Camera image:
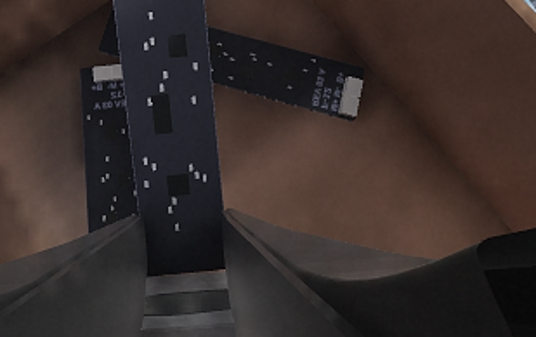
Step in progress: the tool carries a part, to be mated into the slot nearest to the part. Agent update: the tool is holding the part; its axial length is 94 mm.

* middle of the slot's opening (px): (191, 302)

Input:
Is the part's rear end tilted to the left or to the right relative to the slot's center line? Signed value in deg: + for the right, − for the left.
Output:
-1

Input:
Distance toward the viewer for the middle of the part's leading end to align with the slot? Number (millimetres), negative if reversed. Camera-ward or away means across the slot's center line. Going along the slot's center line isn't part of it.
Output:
8.7

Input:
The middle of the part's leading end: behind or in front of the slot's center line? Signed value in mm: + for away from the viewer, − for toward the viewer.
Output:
8.7

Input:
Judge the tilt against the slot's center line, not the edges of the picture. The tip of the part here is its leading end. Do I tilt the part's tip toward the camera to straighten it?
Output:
Yes.

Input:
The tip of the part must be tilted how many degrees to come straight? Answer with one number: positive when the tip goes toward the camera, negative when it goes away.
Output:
+3°
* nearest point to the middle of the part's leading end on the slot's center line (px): (190, 294)
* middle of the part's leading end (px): (187, 271)
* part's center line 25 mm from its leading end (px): (177, 171)
